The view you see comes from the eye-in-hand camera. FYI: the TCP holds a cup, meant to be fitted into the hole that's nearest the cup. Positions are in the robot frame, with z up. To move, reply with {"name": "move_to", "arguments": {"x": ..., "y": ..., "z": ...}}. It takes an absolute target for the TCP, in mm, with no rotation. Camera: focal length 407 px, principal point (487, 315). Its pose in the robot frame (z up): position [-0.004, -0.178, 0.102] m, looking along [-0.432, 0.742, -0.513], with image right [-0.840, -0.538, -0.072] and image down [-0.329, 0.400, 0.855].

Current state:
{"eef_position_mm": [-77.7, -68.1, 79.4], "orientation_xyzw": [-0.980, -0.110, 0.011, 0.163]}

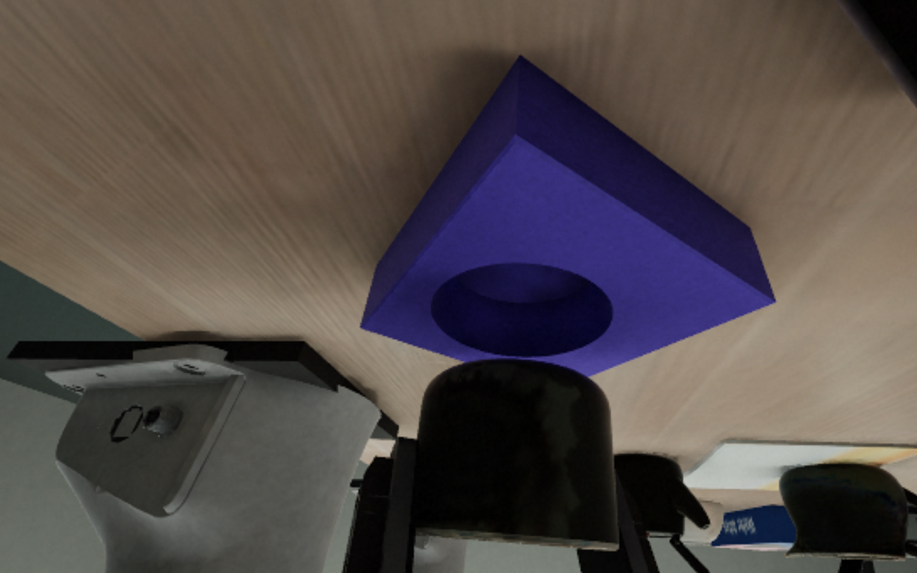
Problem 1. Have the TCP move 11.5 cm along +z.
{"name": "move_to", "arguments": {"x": -77.7, "y": -68.1, "z": 194.4}}
